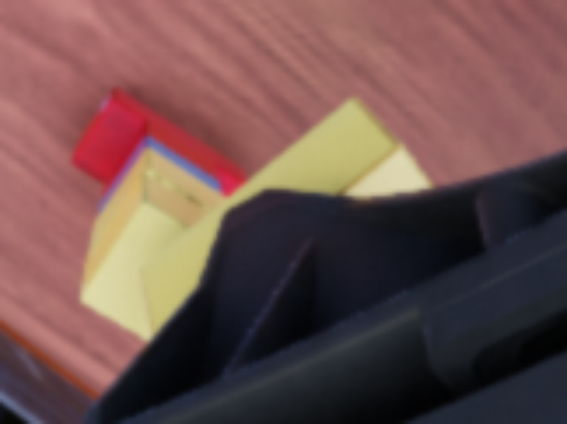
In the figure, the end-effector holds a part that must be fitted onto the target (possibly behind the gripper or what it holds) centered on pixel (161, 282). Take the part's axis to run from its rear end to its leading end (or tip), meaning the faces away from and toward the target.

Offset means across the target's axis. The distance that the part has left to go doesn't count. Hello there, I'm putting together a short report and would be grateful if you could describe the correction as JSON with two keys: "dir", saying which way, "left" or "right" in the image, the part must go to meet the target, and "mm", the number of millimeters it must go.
{"dir": "left", "mm": 30.2}
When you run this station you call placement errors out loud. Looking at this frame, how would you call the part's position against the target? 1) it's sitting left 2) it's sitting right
2
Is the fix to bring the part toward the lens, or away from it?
Away from the lens, 9.6 mm.
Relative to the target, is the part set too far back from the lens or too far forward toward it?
Too far forward toward the lens, 9.6 mm.
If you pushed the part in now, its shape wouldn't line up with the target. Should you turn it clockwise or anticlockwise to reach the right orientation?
Turn it anticlockwise.
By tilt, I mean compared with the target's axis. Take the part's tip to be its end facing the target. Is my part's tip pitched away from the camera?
No.
